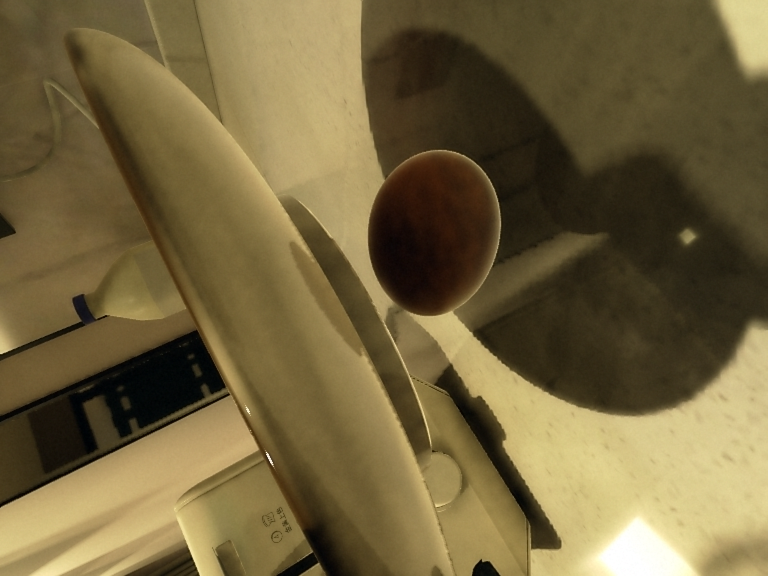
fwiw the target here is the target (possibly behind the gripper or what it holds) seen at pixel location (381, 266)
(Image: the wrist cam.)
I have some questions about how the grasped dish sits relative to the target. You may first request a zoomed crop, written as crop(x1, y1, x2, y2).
crop(130, 116, 590, 576)
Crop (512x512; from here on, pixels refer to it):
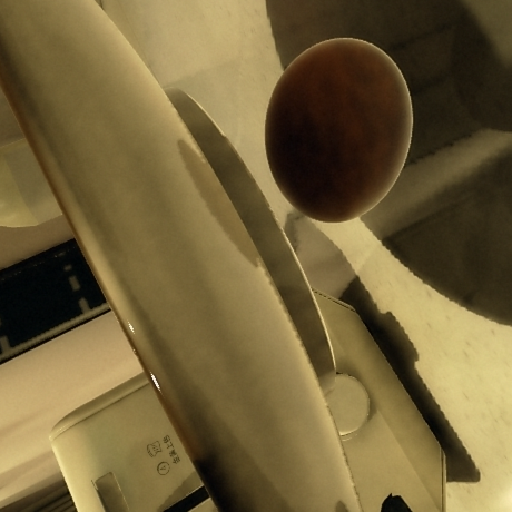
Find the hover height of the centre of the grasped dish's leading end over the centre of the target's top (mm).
20 mm
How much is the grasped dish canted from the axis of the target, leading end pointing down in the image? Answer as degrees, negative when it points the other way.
-2
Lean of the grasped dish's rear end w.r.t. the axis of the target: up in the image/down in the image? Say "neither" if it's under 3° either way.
neither
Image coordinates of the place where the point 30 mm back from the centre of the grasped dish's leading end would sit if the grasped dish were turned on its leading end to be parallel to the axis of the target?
(136, 294)
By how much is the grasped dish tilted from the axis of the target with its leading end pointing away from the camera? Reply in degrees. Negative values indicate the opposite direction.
-1
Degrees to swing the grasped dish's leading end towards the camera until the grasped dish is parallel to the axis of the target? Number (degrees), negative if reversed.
-1
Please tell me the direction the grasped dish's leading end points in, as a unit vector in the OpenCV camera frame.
[0.85, -0.43, 0.29]
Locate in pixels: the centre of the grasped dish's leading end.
(243, 242)
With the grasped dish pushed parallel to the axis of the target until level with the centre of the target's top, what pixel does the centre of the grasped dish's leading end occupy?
(308, 211)
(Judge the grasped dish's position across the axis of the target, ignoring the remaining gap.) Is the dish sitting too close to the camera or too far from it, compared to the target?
Too close
